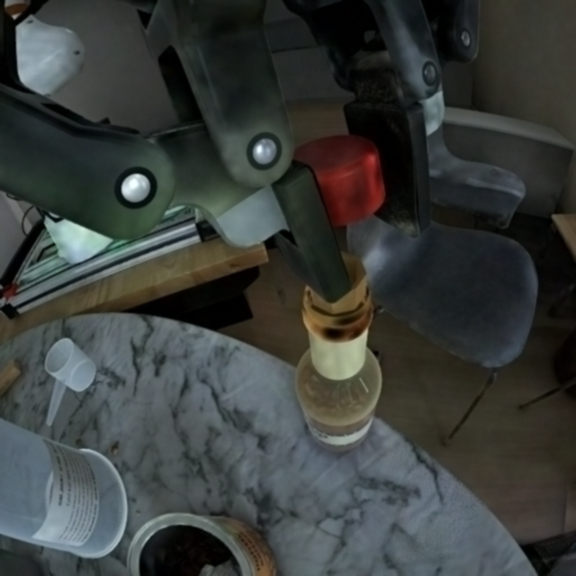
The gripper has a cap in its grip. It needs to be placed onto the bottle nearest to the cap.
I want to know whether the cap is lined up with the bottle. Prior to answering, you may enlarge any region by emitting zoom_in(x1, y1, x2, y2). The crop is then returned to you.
zoom_in(230, 100, 480, 350)
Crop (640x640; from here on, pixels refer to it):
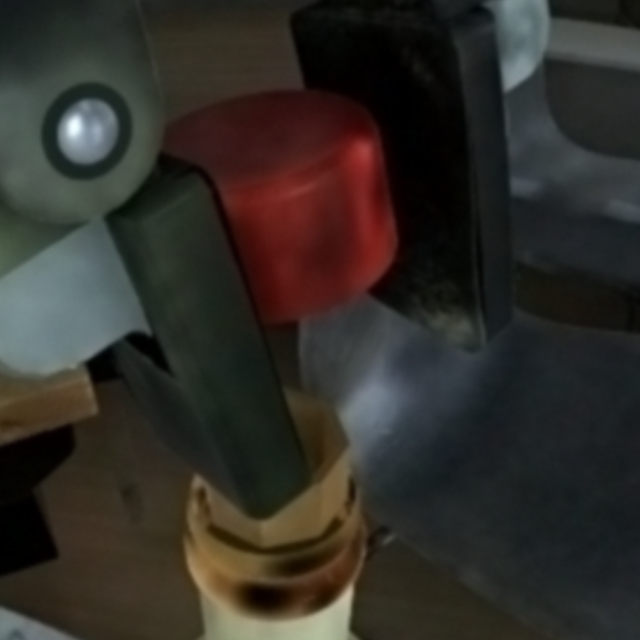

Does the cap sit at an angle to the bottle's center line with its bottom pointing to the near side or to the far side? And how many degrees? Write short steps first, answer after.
If it were straight, the cap would be seen about 59° from end-on
It's seen about 58° from end-on
Its top leans 59 - 58 = 1° to the near side, so its bottom points to the far side
Answer: Far side, 1°

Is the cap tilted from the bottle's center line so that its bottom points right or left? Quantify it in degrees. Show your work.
Bottom at (279, 252)
10 mm back along its center line: (256, 168)
If it were straight, that would be at (272, 165)
The difference has a component of 16.5 px left
At about 10.39 px/mm, that's 16.5 / 10.39 = 1.6 mm
Its top leans asin(1.6 / 10) = 9° that way, so its bottom points right
Answer: Right, 9°

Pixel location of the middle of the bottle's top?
(271, 437)

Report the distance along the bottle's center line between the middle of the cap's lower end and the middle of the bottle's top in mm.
26.6 mm

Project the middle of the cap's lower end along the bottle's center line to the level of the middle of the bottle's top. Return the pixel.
(288, 435)
